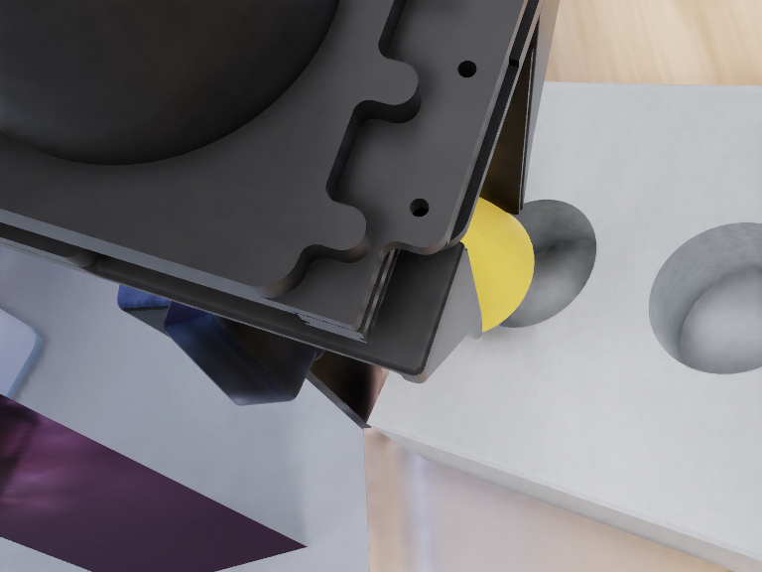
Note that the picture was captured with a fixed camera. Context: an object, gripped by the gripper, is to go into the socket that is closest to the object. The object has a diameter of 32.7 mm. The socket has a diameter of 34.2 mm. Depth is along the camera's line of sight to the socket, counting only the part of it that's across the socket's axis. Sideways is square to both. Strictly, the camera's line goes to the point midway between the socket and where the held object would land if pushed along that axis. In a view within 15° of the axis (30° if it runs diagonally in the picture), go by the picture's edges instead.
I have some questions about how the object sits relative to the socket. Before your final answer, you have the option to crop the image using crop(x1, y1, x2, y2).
crop(390, 100, 760, 470)
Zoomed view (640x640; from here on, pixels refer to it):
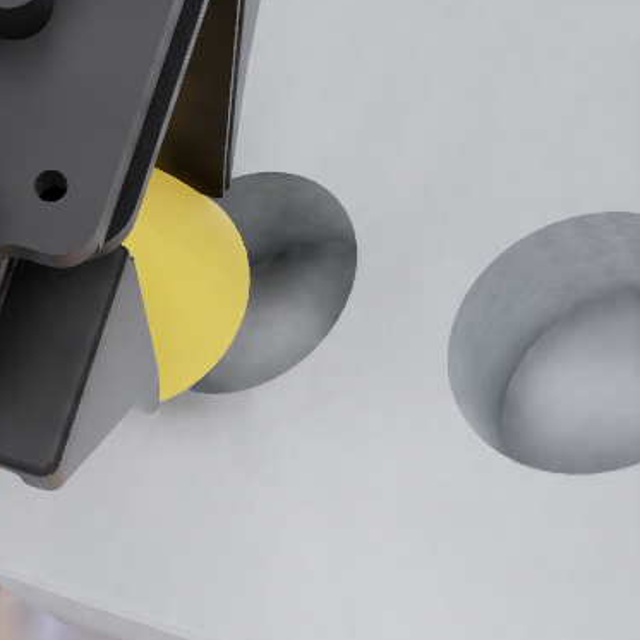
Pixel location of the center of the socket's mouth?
(238, 279)
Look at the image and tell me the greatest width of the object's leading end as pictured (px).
240
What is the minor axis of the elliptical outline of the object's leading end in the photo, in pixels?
205
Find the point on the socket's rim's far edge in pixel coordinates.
(172, 215)
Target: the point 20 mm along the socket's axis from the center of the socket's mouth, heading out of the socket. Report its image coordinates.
(171, 208)
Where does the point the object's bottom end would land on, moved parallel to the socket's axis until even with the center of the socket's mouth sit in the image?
(162, 319)
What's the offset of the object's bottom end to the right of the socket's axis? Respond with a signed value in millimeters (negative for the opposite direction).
-11.4
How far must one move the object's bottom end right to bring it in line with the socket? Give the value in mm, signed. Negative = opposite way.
11.4
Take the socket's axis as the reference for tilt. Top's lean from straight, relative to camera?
10.4° toward the camera.
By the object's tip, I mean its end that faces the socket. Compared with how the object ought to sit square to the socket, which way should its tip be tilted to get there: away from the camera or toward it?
Toward it
